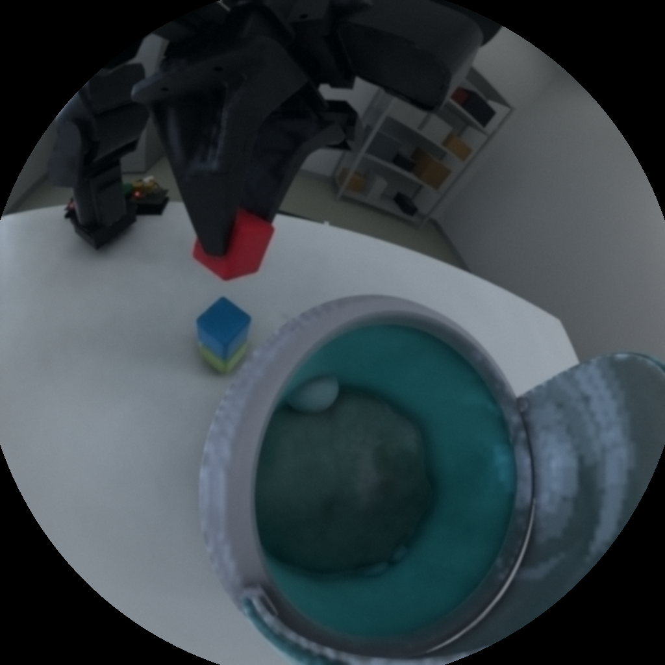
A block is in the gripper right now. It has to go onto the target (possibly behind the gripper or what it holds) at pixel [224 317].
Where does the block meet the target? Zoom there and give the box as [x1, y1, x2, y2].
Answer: [140, 210, 320, 390]
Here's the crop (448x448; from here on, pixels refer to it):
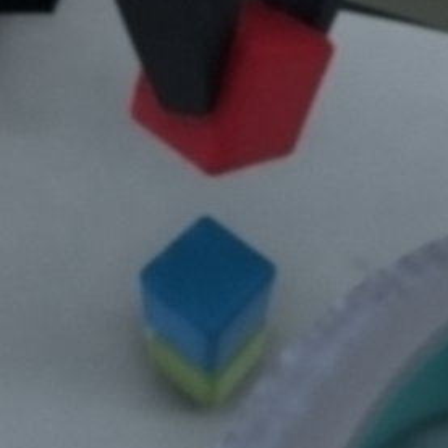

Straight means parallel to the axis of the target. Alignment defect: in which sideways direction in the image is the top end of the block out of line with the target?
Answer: Right

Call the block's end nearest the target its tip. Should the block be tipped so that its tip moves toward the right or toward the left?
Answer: Its tip should move toward the right.

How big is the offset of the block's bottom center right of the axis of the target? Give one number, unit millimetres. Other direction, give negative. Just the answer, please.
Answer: -2.1

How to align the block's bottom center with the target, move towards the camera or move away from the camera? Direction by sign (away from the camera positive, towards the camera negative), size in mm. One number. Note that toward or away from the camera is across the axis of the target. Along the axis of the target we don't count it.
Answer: -4.5

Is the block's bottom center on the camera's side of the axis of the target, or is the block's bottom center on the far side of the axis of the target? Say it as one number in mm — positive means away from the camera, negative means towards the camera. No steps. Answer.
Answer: 4.5

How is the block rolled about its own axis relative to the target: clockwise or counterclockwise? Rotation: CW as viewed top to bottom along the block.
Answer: clockwise

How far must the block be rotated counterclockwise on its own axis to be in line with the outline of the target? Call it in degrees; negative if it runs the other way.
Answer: 6

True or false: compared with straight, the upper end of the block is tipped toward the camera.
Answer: False

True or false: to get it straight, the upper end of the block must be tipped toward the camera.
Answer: True

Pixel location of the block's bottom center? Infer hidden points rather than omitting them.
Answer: (209, 139)

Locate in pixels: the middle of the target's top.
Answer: (208, 267)

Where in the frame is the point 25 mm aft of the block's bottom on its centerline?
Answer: (250, 19)

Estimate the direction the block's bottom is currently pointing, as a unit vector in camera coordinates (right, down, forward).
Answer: [-0.46, 0.74, 0.49]

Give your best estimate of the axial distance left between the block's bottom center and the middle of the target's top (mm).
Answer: 38.2 mm

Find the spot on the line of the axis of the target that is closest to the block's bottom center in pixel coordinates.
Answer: (218, 156)

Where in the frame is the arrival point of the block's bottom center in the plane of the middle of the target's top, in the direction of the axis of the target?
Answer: (201, 251)
